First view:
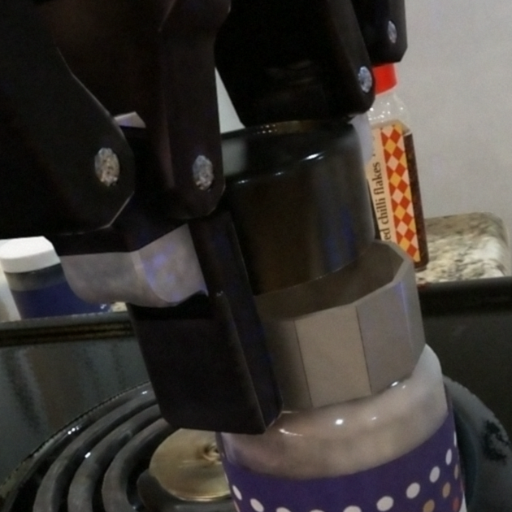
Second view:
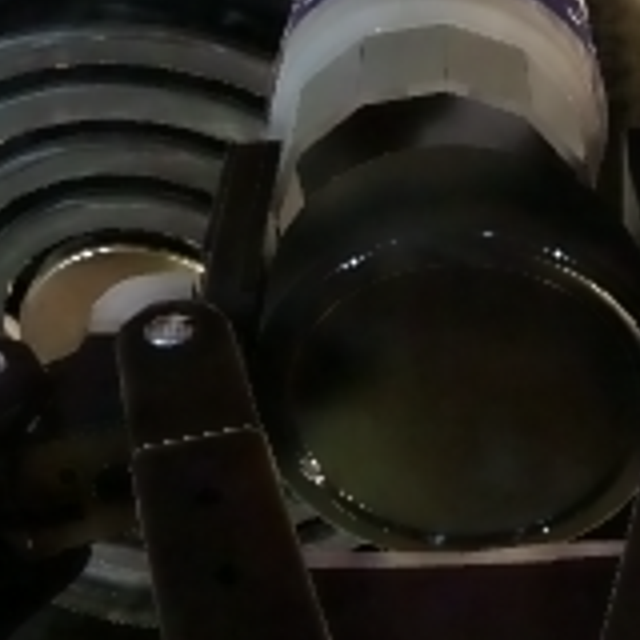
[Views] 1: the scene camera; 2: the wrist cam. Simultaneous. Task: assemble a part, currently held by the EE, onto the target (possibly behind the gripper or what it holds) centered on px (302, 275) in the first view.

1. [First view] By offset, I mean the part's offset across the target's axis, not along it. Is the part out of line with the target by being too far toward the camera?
No

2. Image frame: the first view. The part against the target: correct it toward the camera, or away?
toward the camera

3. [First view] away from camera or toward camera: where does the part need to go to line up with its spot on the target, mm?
toward camera, 2 mm

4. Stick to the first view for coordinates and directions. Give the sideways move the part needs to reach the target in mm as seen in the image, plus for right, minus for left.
+8 mm

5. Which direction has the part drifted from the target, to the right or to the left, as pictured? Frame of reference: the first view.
It has drifted to the left.
